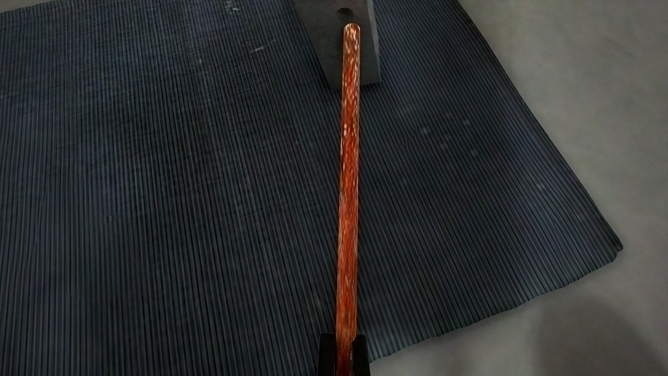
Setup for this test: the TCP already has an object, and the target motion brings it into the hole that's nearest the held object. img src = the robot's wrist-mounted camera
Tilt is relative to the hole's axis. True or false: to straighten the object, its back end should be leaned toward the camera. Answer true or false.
true
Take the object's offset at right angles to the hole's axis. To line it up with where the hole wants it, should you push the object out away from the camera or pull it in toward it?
Pull in
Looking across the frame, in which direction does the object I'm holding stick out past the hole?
To the right.
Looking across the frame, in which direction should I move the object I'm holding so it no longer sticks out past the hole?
To the left.
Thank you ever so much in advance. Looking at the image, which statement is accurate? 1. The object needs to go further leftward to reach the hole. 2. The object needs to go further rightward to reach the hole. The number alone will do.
1
